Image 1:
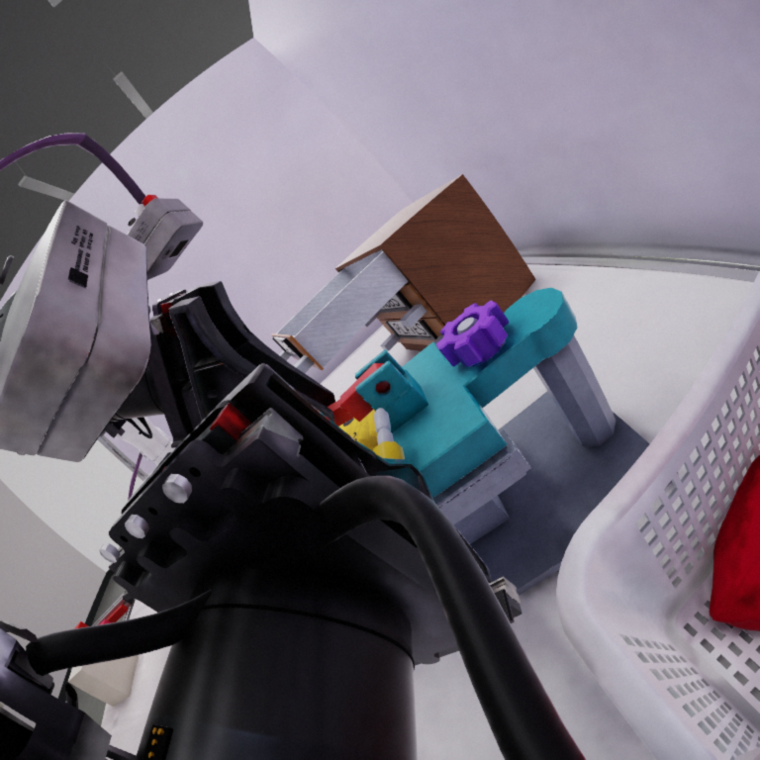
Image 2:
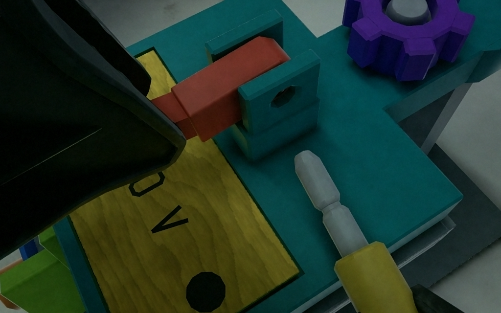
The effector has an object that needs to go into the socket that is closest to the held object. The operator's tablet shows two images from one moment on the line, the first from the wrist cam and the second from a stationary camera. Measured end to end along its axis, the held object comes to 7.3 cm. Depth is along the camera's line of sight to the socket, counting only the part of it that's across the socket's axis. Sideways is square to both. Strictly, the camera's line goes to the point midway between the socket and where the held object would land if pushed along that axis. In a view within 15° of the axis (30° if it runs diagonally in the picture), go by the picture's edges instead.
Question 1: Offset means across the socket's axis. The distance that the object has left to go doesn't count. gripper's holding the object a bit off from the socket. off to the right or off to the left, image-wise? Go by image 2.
to the left

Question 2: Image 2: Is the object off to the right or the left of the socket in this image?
The left

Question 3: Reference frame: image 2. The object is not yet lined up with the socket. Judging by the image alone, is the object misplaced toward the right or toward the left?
Toward the left

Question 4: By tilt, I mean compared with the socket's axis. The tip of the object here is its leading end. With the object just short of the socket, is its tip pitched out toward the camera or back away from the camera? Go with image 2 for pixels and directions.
Out toward the camera

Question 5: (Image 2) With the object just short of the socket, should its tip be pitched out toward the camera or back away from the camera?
Back away from the camera

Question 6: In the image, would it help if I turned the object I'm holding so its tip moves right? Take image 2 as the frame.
No

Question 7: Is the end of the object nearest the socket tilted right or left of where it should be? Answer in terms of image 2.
right

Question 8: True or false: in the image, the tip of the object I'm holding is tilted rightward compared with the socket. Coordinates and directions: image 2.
True
